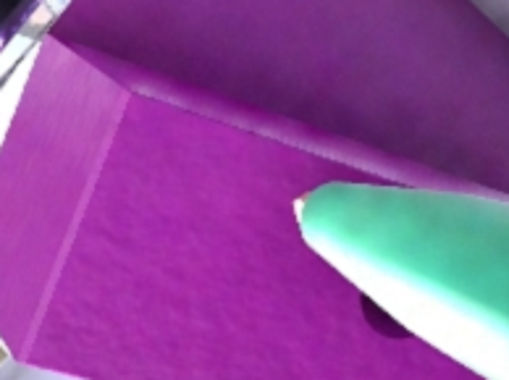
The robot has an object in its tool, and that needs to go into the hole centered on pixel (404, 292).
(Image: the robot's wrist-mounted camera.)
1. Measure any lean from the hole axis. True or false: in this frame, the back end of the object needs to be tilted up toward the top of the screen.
False

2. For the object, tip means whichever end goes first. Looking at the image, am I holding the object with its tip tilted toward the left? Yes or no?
Yes

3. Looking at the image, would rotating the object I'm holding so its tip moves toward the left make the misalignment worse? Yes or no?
Yes

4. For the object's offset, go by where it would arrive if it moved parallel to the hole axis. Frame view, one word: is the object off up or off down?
up

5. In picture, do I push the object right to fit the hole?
Yes
